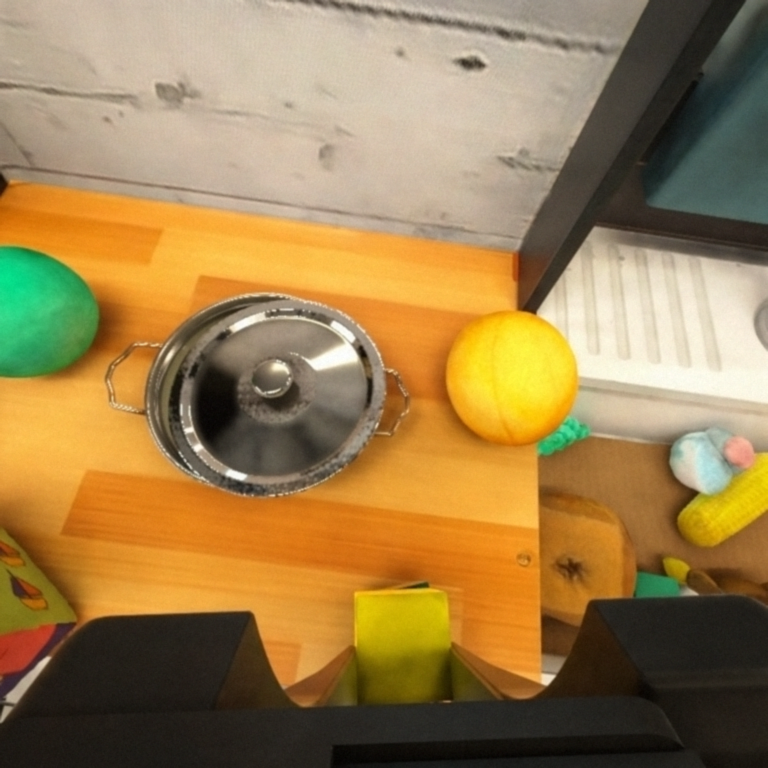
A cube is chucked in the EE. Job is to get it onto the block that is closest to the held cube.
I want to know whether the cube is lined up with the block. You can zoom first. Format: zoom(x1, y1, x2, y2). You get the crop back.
zoom(290, 520, 490, 720)
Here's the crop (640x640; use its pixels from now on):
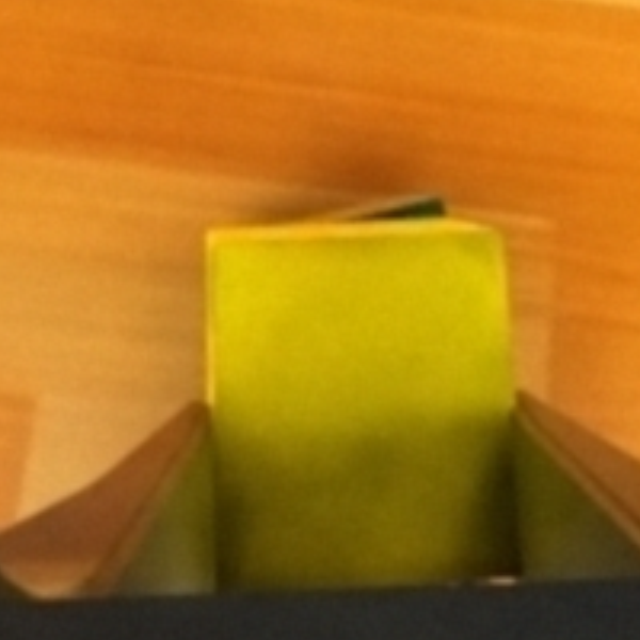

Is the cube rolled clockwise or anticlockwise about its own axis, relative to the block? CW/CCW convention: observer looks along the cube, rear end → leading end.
clockwise

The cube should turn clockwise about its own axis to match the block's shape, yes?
no
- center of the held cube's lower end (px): [336, 364]
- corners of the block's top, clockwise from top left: [214, 248], [445, 195], [504, 465], [259, 528]
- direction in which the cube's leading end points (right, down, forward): [-0.08, 0.39, 0.92]

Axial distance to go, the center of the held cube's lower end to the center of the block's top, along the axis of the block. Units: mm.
Can't tell exactly when looking along the axis: probably 0 to 18 mm. A look from the side would settle it.
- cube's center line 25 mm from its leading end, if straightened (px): [358, 398]
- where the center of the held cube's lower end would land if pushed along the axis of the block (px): [332, 358]
